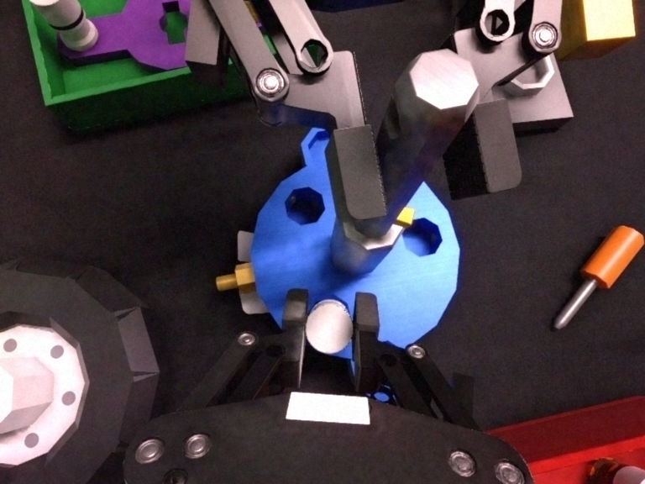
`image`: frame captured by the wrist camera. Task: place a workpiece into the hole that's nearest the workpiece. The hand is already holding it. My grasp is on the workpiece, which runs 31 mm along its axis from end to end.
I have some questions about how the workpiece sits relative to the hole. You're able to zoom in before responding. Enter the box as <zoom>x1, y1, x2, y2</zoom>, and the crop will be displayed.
<zoom>280, 270, 380, 370</zoom>
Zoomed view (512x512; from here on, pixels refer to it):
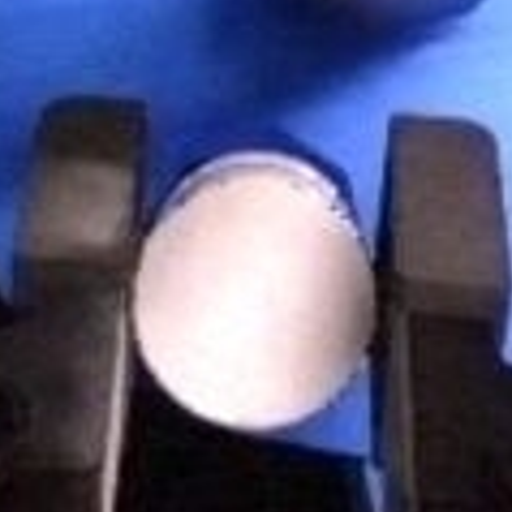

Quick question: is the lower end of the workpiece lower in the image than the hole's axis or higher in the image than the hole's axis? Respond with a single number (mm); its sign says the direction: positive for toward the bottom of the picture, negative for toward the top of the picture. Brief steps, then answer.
Bottom at (255, 255), hole at (255, 236)
Gap along the axis ≈ 2.5 mm
Pushed straight in, it lands at (253, 256)
Its miss has a component of 20.3 px toward the bottom of the picture
Scale that way ≈ 11.45 px/mm
Offset = 20.3 / 11.45 = 1.8 mm
Answer: 1.8

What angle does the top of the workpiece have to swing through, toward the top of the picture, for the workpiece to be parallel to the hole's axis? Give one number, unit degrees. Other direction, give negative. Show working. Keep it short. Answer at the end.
Bottom at (255, 255)
30 mm back along its center line: (254, 301)
If it were straight, that would be at (276, 230)
The difference has a component of 69.8 px toward the bottom of the picture
At about 13.92 px/mm, that's 69.8 / 13.92 = 5.0 mm
Its top leans asin(5.0 / 30) = 10° that way, so its bottom points toward the top of the picture
Answer: 10

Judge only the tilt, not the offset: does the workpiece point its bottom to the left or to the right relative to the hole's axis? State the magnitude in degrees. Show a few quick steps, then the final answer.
Bottom at (255, 255)
30 mm back along its center line: (254, 301)
If it were straight, that would be at (276, 230)
The difference has a component of 21.2 px to the left
At about 13.66 px/mm, that's 21.2 / 13.66 = 1.6 mm
Its top leans asin(1.6 / 30) = 3° that way, so its bottom points to the right
Answer: Right, 3 degrees
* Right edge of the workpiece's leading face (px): (358, 255)
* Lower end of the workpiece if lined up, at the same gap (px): (256, 234)
